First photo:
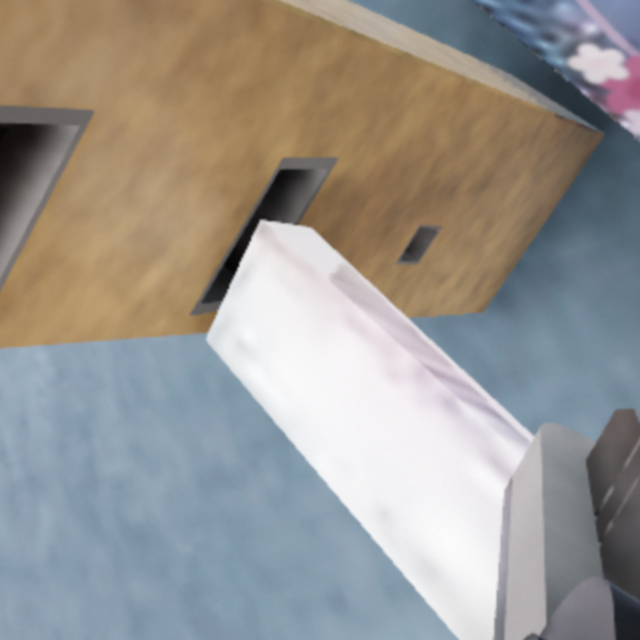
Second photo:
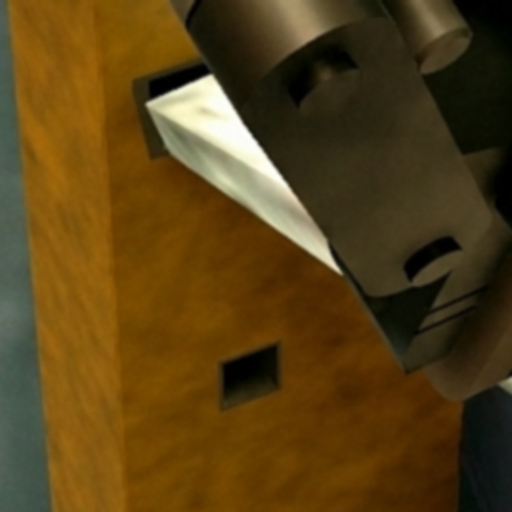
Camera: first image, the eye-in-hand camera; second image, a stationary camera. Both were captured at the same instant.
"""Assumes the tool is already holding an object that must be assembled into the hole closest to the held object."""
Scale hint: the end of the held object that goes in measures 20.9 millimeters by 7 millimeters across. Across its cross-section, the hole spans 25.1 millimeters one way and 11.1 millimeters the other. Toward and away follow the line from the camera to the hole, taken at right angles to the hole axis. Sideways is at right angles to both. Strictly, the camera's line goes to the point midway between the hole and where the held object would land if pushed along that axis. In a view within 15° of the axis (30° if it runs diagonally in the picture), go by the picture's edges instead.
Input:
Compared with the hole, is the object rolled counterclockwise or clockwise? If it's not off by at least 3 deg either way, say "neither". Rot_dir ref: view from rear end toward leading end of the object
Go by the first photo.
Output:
neither
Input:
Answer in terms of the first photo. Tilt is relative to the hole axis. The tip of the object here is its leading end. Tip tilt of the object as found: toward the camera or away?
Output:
As found, the tip is tilted 15.9° away from the camera.
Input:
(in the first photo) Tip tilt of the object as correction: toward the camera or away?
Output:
As correction, the tip should be tilted 15.9° toward the camera.
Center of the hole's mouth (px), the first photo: (265, 235)
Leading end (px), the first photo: (252, 280)
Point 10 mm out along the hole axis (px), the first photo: (309, 277)
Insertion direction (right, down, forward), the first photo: [-0.63, -0.53, 0.57]
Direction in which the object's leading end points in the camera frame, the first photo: [-0.50, -0.39, 0.77]
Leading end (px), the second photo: (221, 97)
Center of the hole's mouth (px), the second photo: (245, 86)
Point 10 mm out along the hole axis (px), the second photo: (283, 134)
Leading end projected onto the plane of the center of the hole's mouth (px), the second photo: (206, 78)
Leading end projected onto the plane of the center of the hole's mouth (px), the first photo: (235, 263)
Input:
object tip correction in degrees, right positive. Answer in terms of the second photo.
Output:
12.1
